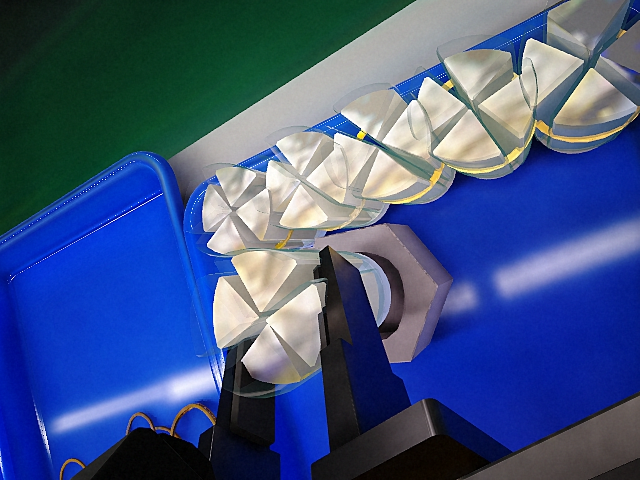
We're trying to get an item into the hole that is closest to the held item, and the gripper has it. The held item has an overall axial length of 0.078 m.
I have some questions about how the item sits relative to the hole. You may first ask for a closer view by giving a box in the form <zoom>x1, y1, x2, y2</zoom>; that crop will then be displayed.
<zoom>170, 140, 450, 420</zoom>
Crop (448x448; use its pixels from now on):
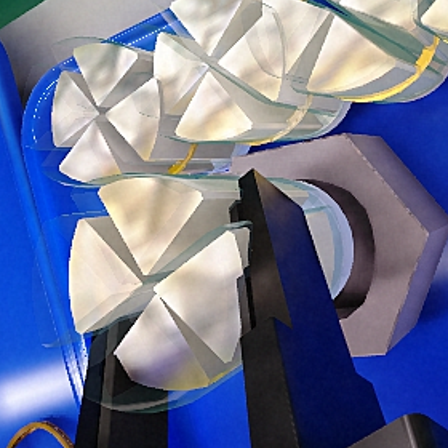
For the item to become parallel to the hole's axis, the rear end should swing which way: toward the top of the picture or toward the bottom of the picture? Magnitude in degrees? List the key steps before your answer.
Leading end at (290, 246)
50 mm back along its center line: (199, 271)
If it were straight, that would be at (200, 273)
The difference has a component of 1.8 px toward the top of the picture
At about 4.83 px/mm, that's 1.8 / 4.83 = 0.4 mm
Its rear end leans asin(0.4 / 50) = 0° that way
So: 0°
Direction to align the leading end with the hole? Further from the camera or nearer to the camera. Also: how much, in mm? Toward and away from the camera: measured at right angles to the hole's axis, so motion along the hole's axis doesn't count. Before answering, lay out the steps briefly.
Leading end at (290, 246), hole at (304, 251)
Gap along the axis ≈ 13.7 mm
Pushed straight in, it lands at (308, 241)
Its miss has a component of 6.8 px nearer to the camera
Scale that way ≈ 3.2 px/mm
Offset = 6.8 / 3.2 = 2.1 mm
So: Further, 2.1 mm
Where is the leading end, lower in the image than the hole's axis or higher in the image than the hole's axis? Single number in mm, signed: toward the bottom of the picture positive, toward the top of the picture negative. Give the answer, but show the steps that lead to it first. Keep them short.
Leading end at (290, 246), hole at (304, 251)
Gap along the axis ≈ 13.7 mm
Pushed straight in, it lands at (308, 241)
Its miss has a component of 8.4 px toward the top of the picture
Scale that way ≈ 3.48 px/mm
Offset = 8.4 / 3.48 = 2.4 mm
So: -2.4
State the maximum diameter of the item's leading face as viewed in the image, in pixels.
135 px
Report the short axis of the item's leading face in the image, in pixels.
122 px
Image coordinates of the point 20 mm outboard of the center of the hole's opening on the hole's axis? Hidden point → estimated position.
(277, 260)
